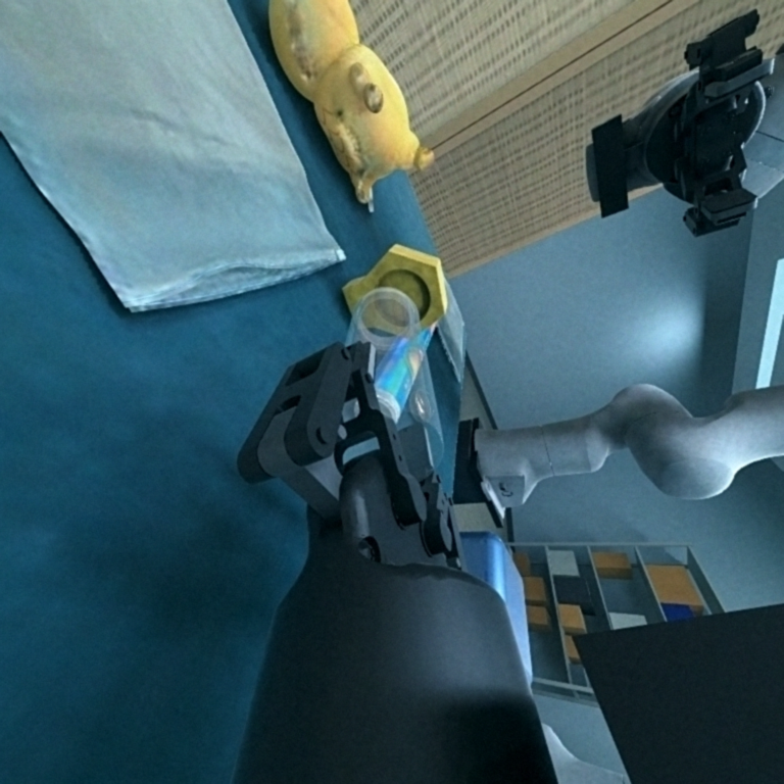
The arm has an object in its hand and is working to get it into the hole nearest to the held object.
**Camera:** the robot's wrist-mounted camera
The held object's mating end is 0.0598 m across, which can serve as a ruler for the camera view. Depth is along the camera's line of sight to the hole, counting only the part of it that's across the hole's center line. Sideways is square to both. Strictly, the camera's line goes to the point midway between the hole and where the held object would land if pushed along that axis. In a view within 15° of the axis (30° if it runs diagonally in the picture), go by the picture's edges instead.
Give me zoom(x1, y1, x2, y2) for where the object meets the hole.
zoom(260, 220, 510, 470)
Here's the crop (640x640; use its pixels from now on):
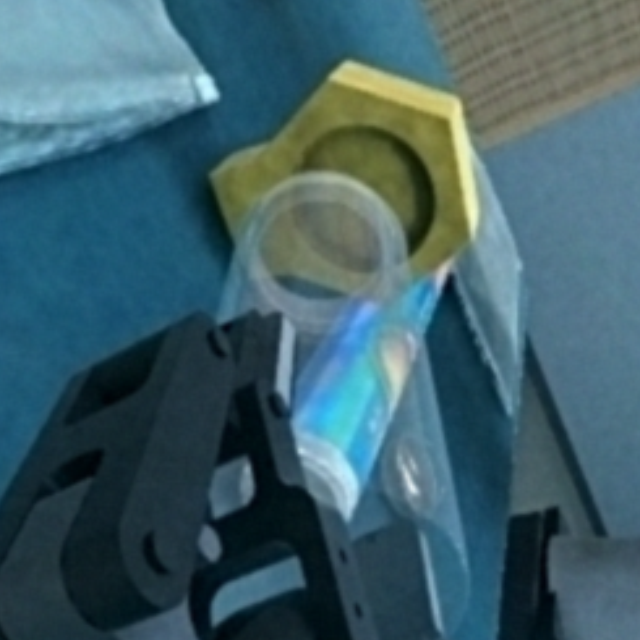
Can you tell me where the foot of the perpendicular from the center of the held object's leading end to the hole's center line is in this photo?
[357, 209]
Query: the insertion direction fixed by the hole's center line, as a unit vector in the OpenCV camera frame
[0.23, -0.60, 0.76]
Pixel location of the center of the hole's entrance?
[360, 203]
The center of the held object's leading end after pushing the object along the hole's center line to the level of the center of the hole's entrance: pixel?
[325, 234]
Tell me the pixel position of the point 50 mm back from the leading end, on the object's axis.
[320, 295]
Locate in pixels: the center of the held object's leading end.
[321, 240]
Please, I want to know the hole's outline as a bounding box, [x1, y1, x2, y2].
[289, 124, 434, 272]
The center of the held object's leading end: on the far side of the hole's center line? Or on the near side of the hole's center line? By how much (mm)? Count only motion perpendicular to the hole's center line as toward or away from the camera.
Far side, 20 mm
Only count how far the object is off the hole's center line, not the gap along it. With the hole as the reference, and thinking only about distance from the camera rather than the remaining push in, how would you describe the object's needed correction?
Closer to the camera
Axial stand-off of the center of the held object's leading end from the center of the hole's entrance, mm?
Unclear from this far: probably 0 to 11 mm. A closer look would settle it.
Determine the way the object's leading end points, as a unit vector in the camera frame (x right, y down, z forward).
[-0.01, -0.61, 0.79]
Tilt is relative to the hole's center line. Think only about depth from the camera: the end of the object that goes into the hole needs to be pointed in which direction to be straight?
Toward the camera
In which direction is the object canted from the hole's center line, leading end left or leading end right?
Left
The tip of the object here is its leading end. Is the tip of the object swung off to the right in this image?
No.
